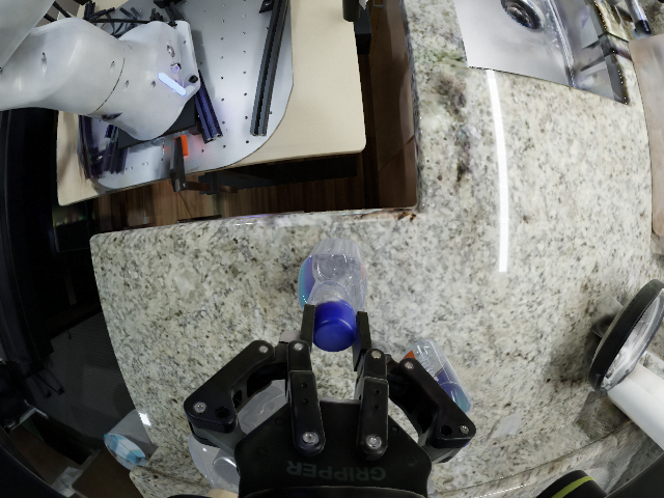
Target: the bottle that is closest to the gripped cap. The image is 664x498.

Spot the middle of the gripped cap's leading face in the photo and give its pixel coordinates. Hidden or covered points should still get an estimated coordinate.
(333,315)
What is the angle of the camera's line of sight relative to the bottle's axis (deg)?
21
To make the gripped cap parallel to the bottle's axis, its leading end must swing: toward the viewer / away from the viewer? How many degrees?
15° away
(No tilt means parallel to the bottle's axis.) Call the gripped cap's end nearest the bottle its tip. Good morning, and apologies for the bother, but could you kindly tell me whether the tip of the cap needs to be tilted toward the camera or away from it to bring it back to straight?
Away
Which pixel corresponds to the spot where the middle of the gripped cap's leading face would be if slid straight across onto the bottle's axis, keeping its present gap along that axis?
(327,314)
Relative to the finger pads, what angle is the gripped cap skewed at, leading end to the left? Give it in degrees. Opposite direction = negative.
0
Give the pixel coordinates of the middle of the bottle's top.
(328,308)
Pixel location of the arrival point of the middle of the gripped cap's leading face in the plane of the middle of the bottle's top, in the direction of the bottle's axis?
(334,309)
